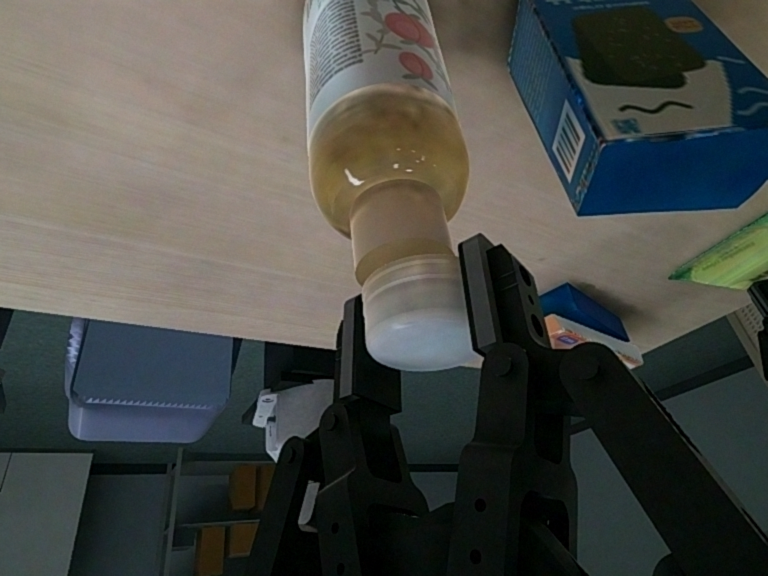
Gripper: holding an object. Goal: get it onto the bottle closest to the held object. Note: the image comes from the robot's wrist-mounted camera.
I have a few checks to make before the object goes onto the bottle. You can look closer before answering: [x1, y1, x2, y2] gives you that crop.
[290, 140, 560, 410]
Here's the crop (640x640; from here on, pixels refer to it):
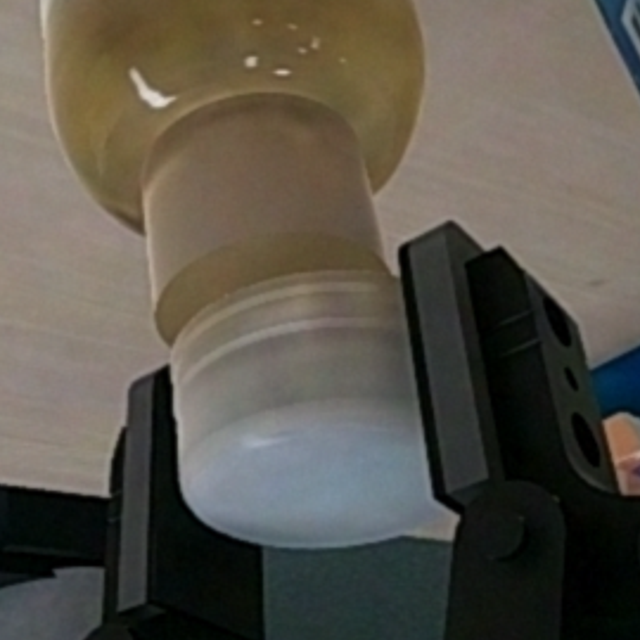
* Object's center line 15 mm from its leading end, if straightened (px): (337, 453)
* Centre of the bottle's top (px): (274, 308)

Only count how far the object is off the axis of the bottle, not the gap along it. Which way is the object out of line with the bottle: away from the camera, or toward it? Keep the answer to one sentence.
It is out of line toward the camera.

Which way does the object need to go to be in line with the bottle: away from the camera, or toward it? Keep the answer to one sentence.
It needs to go away from the camera.
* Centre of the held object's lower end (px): (319, 356)
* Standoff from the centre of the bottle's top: 1.15 cm
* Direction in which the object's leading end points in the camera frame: [-0.05, -0.85, 0.53]
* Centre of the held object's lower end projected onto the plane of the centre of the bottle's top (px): (306, 289)
